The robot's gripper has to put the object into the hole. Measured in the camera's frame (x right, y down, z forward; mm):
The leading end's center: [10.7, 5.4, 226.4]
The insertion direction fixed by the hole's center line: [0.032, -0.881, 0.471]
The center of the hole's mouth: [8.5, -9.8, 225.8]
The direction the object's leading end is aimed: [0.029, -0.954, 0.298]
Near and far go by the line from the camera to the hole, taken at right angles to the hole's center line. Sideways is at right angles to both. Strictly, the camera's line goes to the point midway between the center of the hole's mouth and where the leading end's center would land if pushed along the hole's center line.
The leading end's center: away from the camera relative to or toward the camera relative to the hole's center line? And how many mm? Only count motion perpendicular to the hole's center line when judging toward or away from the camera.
away, 8 mm
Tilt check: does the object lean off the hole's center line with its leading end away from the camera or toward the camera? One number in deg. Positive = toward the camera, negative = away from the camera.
11
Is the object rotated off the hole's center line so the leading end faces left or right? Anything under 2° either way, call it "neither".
neither
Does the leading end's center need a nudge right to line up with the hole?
no
